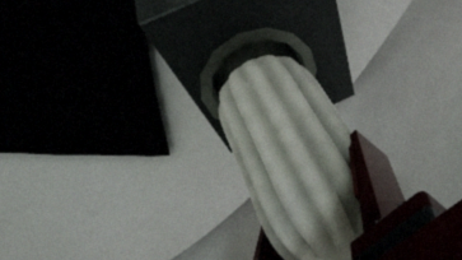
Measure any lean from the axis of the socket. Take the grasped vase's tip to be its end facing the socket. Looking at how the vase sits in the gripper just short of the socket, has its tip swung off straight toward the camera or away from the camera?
Its tip has swung 9.4° toward the camera.

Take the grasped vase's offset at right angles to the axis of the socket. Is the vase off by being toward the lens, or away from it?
Toward the lens, 5 mm.

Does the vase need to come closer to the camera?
No.

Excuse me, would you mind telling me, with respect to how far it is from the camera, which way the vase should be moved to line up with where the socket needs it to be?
Farther from the camera

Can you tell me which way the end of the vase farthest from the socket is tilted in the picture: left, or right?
Right

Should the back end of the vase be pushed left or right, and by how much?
Left, 2.0°

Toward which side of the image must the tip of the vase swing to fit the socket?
Right
